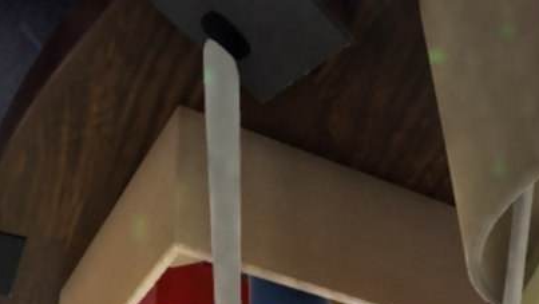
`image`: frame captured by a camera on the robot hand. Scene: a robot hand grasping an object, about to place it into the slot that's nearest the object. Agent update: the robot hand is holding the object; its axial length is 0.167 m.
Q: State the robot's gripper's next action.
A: Swing the object's rear end 4.0° toward the viewer, pivoting on its leading end. Move the object 2 mm away from the viewer. Then push it straight in.
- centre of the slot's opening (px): [226, 36]
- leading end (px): [220, 51]
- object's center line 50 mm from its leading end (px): [224, 194]
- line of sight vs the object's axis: 43.3°
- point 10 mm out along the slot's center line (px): [226, 59]
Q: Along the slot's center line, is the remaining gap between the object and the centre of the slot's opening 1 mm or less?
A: no
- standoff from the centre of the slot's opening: 9 mm
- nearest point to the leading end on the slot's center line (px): [226, 57]
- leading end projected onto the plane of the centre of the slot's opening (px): [220, 30]
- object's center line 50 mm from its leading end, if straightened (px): [221, 185]
